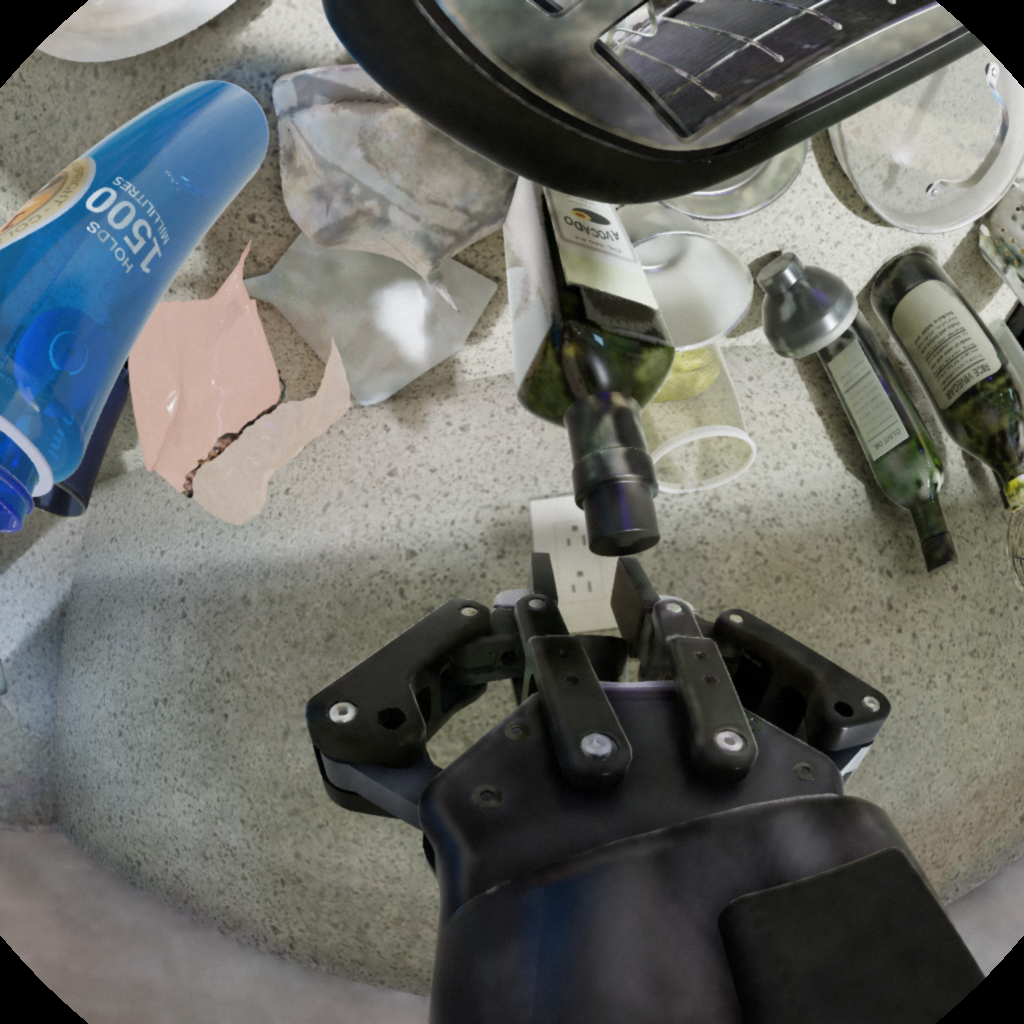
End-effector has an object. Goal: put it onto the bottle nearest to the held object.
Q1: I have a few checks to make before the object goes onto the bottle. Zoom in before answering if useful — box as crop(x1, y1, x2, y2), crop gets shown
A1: crop(390, 410, 680, 700)
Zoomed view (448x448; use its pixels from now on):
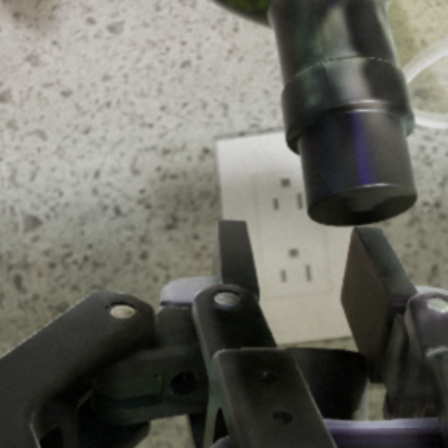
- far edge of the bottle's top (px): (362, 226)
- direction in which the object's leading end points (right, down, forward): [0.06, -0.91, 0.40]
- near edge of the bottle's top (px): (363, 187)
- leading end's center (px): (300, 356)
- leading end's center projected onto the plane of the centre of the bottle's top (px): (288, 235)

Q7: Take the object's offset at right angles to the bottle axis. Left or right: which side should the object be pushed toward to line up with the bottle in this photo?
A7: right

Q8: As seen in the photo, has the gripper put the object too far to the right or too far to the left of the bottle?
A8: It has put it too far to the left.
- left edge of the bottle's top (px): (306, 216)

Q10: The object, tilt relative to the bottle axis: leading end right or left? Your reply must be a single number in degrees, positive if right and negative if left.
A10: 6.7

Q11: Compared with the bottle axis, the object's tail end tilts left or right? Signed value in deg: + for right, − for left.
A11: -6.7
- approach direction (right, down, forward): [-0.05, -0.90, 0.43]

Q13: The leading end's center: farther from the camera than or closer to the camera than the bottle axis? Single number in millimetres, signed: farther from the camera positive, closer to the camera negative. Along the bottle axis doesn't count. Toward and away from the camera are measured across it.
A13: 12
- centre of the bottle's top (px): (363, 208)
